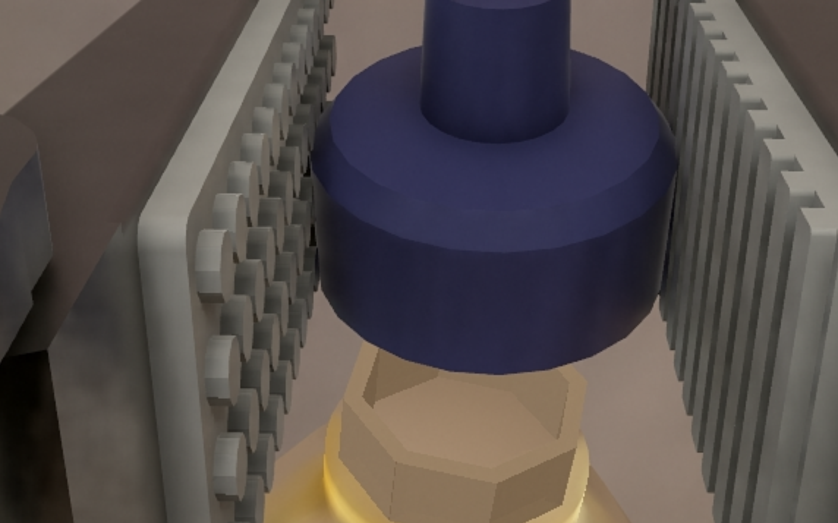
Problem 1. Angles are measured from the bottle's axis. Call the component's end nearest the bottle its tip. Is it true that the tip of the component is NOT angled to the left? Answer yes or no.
yes
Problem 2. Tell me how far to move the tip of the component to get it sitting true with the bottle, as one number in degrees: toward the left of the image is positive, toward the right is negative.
6°
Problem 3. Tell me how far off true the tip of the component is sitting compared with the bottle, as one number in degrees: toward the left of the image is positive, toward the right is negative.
-6°
